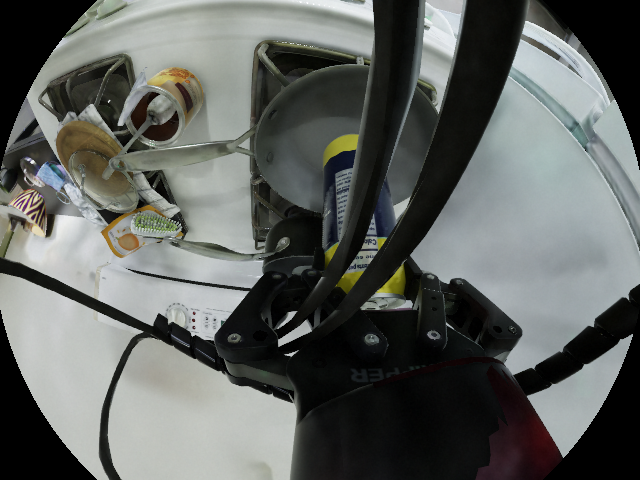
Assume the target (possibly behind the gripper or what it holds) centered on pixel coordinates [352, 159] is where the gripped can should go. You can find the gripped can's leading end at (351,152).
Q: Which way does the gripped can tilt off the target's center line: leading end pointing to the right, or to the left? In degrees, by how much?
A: Right, 1°

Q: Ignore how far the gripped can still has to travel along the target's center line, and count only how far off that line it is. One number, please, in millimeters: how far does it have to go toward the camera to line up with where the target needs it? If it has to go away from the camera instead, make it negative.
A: -15 mm

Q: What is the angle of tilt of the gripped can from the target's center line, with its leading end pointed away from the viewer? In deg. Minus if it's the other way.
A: -1

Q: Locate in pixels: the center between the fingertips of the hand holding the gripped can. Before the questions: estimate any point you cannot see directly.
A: (359,260)

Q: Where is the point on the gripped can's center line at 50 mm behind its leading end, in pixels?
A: (356,189)

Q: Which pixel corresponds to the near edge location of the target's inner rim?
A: (335,69)

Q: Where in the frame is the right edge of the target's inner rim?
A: (441,151)

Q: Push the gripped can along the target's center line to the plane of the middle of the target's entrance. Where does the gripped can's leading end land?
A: (350,148)

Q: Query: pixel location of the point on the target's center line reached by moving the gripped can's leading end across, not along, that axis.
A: (352,163)
